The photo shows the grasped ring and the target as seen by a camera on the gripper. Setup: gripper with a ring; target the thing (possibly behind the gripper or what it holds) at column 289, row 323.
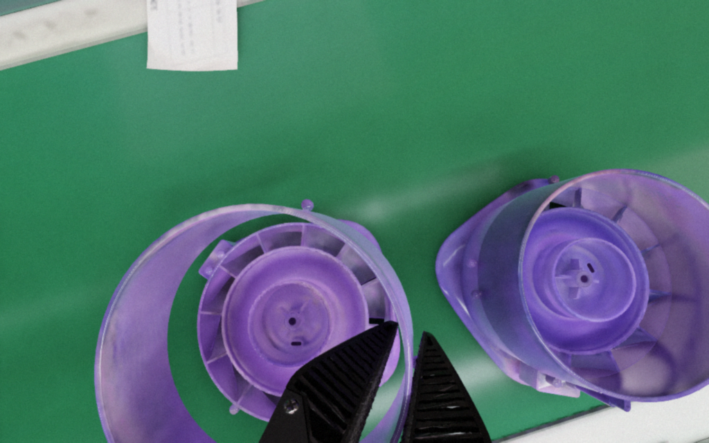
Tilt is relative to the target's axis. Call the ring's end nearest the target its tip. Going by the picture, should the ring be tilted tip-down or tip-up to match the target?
tip-down
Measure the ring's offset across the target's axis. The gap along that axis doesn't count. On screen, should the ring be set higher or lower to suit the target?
higher
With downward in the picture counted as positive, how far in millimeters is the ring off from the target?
+1.4 mm
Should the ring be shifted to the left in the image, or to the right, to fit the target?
It should be shifted to the left.
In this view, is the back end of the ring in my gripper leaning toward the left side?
Yes
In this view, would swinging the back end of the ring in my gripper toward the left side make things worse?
Yes
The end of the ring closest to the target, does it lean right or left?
It leans right.
